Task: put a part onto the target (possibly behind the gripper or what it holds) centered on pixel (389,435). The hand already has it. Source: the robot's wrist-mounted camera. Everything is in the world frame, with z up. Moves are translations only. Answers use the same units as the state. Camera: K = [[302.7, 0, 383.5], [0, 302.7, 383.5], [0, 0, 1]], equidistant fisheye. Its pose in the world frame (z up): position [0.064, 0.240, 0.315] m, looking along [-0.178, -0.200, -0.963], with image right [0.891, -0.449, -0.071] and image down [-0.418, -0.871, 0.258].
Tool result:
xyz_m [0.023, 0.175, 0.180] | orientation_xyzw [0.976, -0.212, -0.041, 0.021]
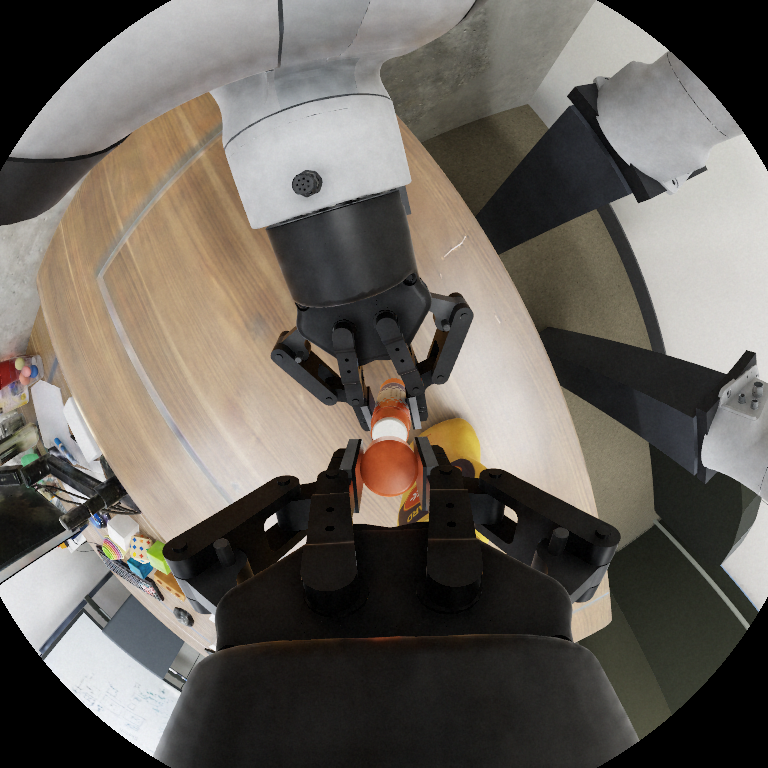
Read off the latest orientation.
[0.976, -0.212, -0.041, 0.021]
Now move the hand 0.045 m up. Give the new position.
[0.023, 0.175, 0.225]
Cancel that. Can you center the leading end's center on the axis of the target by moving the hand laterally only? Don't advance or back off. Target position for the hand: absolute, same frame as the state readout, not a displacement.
[0.022, 0.176, 0.180]
